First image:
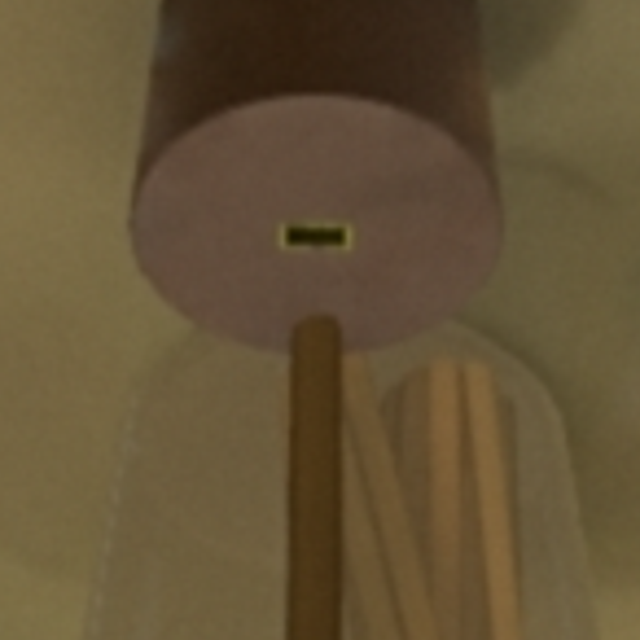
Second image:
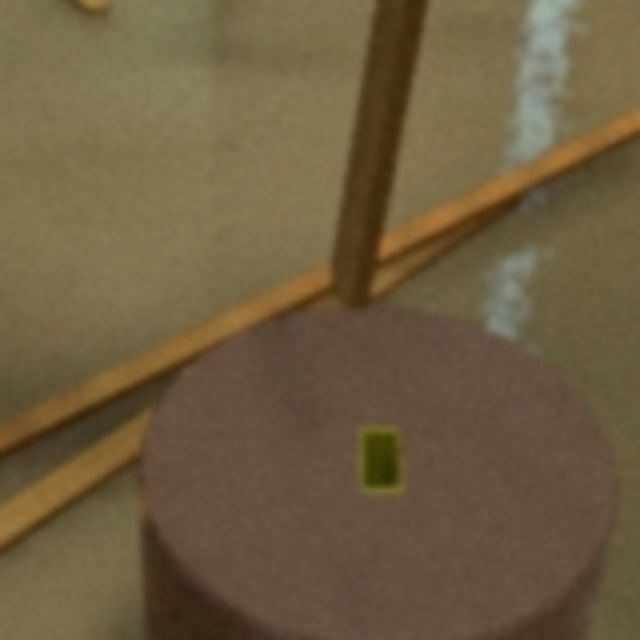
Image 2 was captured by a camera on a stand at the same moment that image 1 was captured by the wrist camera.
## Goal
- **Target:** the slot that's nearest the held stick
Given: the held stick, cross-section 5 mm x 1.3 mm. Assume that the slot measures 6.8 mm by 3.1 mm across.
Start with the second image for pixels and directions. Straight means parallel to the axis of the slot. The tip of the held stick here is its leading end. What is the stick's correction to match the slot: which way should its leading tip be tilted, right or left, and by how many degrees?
Right, 5 degrees

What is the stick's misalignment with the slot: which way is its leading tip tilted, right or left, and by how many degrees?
Left, 5 degrees

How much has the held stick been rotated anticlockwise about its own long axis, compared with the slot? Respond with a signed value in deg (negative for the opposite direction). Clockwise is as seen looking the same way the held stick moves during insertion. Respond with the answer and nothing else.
21

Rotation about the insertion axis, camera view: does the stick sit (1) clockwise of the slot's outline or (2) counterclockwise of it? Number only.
2

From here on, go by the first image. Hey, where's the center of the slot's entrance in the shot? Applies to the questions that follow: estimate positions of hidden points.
(316, 236)

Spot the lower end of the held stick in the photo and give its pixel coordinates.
(317, 317)

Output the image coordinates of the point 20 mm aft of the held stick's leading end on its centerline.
(316, 474)

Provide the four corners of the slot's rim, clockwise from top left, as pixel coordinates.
(285, 225), (348, 226), (346, 247), (284, 245)

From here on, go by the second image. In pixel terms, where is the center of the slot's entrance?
(380, 458)

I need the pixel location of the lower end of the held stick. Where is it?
(346, 301)

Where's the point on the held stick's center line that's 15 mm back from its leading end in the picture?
(375, 145)

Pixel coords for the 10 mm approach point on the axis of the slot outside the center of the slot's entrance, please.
(388, 372)

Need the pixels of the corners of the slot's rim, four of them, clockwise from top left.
(361, 430), (397, 430), (400, 488), (363, 487)

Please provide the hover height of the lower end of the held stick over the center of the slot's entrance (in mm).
17.3 mm

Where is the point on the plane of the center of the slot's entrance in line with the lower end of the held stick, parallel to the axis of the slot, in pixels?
(336, 456)

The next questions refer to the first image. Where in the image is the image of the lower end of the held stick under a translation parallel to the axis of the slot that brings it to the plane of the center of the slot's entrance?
(318, 211)
